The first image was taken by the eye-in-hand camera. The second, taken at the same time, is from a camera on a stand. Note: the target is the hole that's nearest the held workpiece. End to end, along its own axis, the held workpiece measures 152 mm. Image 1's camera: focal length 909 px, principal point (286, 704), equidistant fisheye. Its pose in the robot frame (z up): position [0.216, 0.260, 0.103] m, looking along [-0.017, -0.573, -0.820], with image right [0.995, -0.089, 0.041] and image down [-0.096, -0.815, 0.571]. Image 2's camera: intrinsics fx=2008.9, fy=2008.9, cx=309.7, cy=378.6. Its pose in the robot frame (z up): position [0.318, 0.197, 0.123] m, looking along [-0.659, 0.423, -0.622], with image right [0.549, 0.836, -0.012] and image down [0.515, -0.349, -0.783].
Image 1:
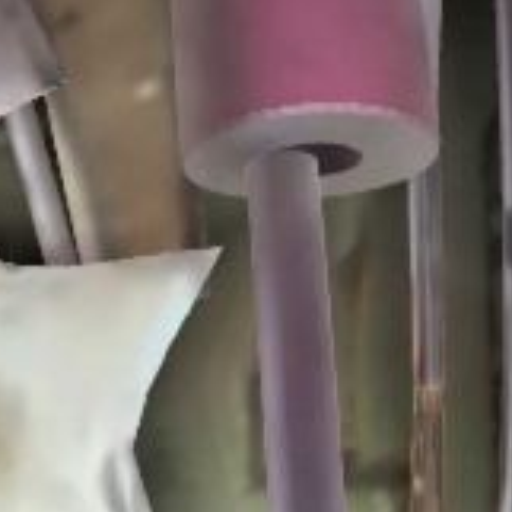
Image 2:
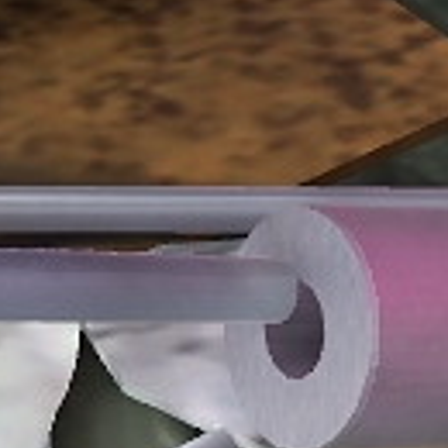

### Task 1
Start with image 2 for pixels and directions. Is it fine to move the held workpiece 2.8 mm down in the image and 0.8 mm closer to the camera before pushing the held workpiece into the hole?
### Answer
Yes. It's already straight, so go ahead.
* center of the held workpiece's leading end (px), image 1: (281, 163)
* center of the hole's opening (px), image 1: (311, 160)
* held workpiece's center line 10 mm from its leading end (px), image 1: (293, 301)
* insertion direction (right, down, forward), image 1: [-0.08, -0.97, -0.24]
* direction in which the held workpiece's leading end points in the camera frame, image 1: [-0.08, -0.97, -0.22]
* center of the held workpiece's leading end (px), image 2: (277, 290)
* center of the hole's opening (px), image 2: (294, 329)
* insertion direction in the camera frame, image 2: [0.79, -0.03, 0.61]
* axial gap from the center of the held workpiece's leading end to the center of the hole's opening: 0.8 mm
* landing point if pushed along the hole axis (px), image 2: (286, 290)
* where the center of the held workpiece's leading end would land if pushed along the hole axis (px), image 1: (280, 152)
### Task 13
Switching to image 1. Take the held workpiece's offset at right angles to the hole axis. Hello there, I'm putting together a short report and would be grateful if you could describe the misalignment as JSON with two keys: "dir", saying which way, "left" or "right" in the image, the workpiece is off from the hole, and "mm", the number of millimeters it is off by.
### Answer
{"dir": "left", "mm": 2.0}
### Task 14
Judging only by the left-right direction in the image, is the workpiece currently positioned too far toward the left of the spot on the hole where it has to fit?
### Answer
Yes
